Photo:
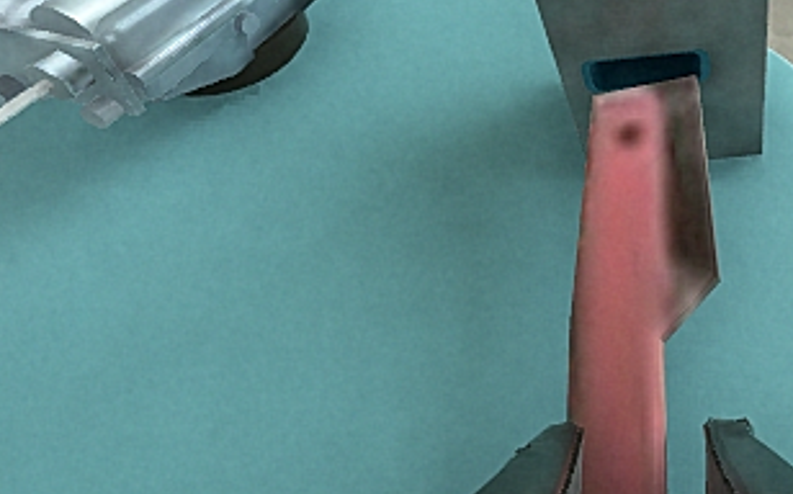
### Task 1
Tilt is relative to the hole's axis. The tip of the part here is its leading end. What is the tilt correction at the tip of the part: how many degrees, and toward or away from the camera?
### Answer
7° away from the camera
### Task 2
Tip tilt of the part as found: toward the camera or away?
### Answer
As found, the tip is tilted 7° toward the camera.
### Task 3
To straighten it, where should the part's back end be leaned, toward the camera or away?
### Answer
It should be leaned toward the camera.
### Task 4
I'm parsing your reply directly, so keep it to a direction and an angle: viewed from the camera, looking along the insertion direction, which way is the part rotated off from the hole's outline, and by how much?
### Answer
counterclockwise 6°
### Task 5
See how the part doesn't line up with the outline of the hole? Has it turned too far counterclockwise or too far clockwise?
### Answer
counterclockwise
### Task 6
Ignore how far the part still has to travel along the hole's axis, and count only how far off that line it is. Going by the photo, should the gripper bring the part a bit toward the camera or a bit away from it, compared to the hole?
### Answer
A bit away from the camera, 1.7 mm.
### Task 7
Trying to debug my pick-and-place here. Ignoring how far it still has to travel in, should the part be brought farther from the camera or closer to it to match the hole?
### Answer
Farther
